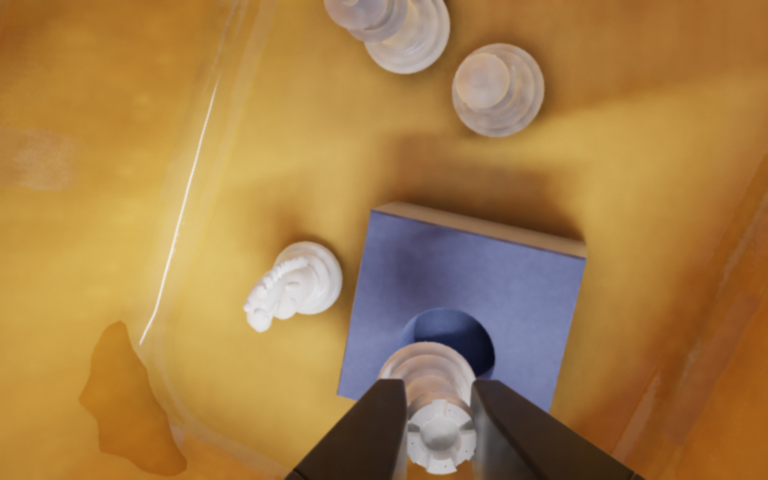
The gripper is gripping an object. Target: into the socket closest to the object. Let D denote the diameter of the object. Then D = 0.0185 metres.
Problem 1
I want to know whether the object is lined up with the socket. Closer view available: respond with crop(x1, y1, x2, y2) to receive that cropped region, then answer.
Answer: crop(350, 220, 610, 480)
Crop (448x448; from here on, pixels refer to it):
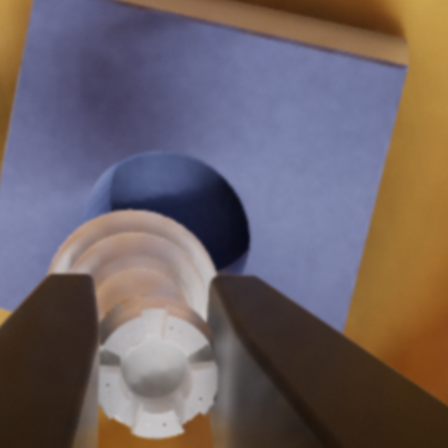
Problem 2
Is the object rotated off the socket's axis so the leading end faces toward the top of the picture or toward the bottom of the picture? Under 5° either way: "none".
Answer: Down
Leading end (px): (130, 293)
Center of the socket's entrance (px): (164, 234)
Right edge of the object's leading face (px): (216, 295)
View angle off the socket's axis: 20°
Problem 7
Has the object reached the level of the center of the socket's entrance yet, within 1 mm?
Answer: No
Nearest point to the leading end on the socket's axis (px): (127, 290)
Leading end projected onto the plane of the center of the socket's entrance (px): (166, 236)
